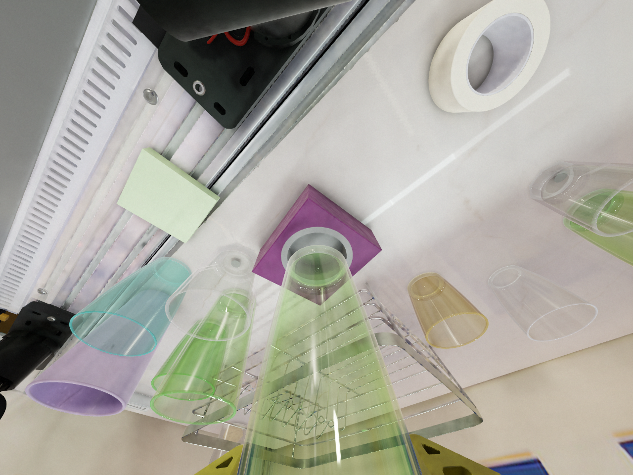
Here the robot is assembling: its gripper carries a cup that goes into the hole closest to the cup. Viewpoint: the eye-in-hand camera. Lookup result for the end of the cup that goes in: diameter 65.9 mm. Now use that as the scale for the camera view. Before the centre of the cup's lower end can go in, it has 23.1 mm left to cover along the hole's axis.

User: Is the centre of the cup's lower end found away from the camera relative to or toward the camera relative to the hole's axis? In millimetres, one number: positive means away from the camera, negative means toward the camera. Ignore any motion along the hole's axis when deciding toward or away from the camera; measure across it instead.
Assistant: -6
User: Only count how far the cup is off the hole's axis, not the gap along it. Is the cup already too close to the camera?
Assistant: Yes
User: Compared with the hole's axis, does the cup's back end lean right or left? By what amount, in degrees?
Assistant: 0°
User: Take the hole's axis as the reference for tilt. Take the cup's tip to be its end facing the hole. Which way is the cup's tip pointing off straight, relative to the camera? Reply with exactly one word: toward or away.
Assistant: toward
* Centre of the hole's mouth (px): x=317, y=258
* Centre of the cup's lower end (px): x=317, y=267
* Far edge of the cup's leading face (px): x=317, y=286
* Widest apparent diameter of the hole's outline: 59 px
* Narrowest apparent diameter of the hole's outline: 47 px
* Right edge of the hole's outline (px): x=346, y=257
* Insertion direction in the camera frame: [-0.03, -0.52, 0.85]
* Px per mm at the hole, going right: 0.9
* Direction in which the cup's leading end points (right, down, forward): [-0.04, -0.60, 0.80]
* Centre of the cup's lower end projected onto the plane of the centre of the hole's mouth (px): x=316, y=254
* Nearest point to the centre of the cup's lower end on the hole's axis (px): x=317, y=272
